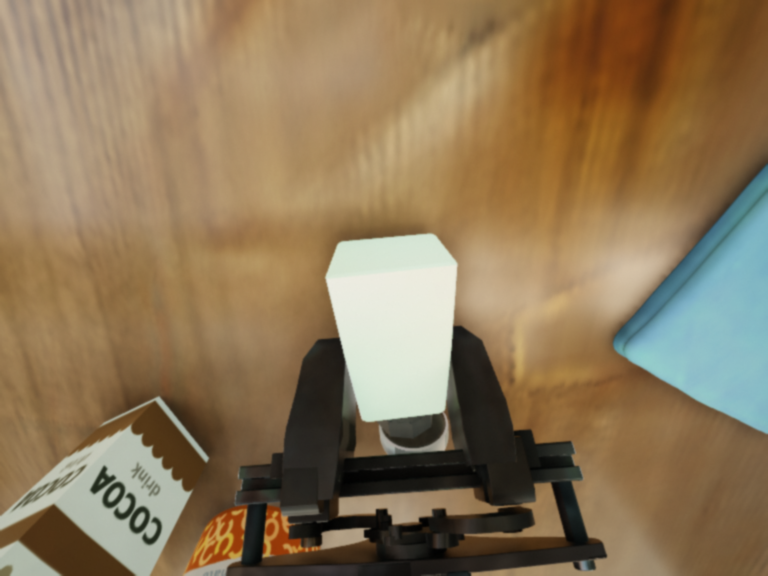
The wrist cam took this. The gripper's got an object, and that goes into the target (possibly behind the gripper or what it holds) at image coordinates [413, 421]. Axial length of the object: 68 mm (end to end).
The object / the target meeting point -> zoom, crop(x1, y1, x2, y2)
crop(270, 250, 570, 550)
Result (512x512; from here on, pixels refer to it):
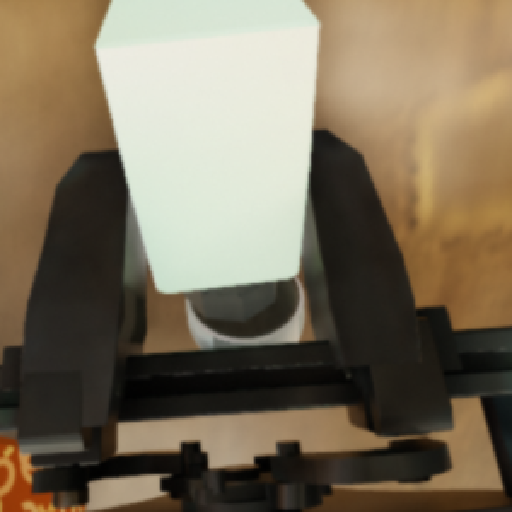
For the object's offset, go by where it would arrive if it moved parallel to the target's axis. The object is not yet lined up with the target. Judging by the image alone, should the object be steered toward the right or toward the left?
Toward the right
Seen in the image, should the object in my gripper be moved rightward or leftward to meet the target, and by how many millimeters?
Rightward, 3.0 mm
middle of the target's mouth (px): (244, 292)
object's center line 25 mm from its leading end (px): (223, 194)
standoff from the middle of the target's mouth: 3.4 mm
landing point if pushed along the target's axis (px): (231, 294)
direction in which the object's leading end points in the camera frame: [0.09, 0.91, 0.40]
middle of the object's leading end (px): (230, 283)
